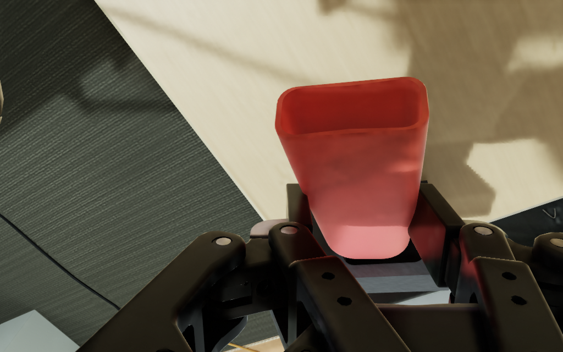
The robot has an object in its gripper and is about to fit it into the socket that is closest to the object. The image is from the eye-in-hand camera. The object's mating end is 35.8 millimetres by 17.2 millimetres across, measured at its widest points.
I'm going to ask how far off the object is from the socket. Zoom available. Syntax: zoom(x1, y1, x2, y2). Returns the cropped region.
zoom(220, 12, 560, 352)
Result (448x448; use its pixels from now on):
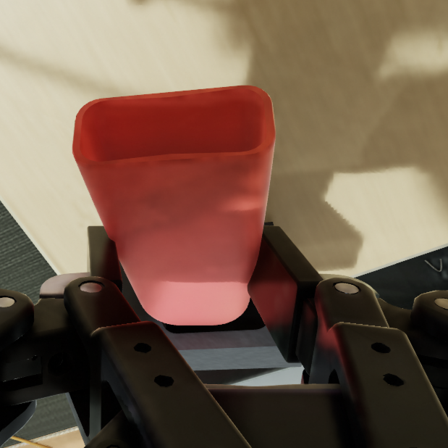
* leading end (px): (196, 307)
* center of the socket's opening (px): (213, 306)
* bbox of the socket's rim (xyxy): [160, 279, 269, 333]
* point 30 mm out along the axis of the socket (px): (208, 266)
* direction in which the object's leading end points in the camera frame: [0.22, 0.50, 0.84]
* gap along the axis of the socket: 1 mm
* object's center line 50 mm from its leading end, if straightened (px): (182, 234)
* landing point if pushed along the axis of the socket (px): (196, 308)
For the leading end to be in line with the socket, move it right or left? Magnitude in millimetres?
right, 6 mm
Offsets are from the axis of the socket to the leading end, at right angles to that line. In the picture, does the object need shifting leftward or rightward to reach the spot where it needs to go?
It needs shifting rightward.
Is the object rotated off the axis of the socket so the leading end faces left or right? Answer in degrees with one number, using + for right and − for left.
-0.9
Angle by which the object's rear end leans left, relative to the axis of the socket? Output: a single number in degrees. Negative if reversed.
-0.9
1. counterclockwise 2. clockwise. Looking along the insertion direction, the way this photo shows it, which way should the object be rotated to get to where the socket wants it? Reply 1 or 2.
1
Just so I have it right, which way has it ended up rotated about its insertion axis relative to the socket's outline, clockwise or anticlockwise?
Clockwise
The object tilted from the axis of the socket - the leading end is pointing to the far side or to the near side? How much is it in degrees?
far side, 3.7 degrees
